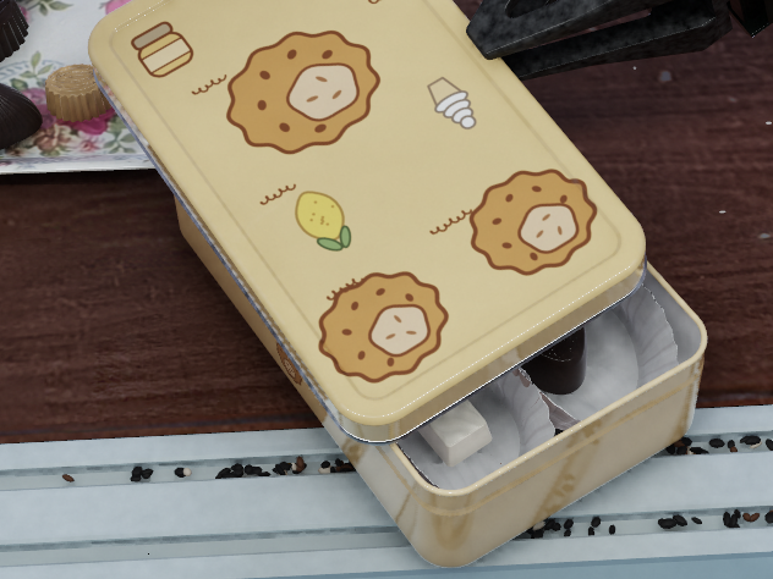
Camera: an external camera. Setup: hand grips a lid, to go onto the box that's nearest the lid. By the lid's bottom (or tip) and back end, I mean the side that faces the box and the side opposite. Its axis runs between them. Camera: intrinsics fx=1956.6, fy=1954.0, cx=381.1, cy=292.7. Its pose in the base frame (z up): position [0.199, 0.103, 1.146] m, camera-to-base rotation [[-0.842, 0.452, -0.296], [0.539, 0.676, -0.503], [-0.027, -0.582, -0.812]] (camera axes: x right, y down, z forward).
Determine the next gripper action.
Swing the lid's back end 3° right and 8° farther from the camera, pivoting on its bottom. Shift the lid 22 mm right and 21 mm closer to the camera. Then slide it straight on.
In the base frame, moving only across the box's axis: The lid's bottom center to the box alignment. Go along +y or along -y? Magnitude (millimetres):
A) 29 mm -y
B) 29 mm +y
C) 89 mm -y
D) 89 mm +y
B
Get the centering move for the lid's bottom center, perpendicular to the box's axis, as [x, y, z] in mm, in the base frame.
[-8.2, 29.1, 0.0]
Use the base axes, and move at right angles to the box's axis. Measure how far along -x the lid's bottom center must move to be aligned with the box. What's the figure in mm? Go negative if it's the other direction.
8
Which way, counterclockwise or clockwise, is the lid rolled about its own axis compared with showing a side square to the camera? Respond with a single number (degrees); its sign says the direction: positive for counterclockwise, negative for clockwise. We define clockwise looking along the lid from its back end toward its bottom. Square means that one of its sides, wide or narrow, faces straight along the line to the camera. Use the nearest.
24
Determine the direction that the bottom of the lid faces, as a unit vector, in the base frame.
[-0.12, -0.09, -0.99]
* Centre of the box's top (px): (425, 232)
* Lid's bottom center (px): (359, 161)
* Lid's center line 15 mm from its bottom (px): (355, 138)
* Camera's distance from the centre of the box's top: 68.1 cm
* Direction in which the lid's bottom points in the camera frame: [0.08, 0.46, 0.88]
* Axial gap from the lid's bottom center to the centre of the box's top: 15 mm
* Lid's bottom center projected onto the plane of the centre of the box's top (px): (360, 188)
